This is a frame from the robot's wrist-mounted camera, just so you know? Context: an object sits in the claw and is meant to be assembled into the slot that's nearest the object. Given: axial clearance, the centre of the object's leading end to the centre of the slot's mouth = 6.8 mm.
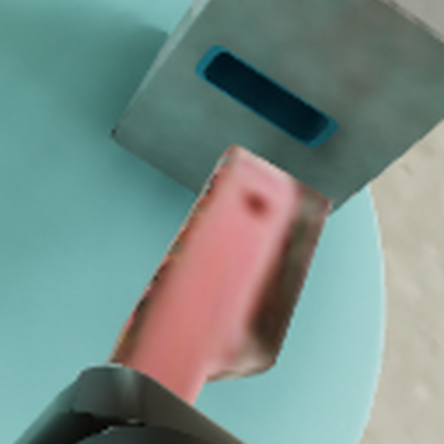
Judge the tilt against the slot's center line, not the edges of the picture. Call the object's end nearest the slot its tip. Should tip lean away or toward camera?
toward
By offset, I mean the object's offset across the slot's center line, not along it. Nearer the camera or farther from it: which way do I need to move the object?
Nearer the camera.
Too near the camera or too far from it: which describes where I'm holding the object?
Too far from it.
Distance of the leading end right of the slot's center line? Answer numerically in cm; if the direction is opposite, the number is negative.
0.64
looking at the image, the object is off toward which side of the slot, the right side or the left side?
the right side
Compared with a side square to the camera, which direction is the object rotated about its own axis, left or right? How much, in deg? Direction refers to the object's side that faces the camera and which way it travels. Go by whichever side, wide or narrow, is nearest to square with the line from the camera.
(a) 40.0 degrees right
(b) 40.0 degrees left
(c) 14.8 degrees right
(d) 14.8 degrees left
c
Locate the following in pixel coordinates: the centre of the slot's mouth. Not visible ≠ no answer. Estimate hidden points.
(265, 98)
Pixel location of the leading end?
(278, 176)
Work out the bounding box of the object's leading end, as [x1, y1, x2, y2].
[224, 138, 332, 213]
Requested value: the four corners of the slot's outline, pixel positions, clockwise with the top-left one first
(221, 48), (333, 121), (308, 145), (199, 75)
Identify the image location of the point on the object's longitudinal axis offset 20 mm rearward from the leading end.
(236, 276)
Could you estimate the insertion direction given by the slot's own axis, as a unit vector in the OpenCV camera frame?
[0.38, -0.65, 0.66]
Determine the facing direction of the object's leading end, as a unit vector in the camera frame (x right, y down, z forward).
[0.36, -0.59, 0.72]
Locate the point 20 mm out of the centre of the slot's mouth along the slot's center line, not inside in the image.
(218, 198)
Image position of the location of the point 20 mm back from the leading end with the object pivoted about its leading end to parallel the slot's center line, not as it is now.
(232, 282)
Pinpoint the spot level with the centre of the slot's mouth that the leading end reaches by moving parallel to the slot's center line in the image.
(292, 144)
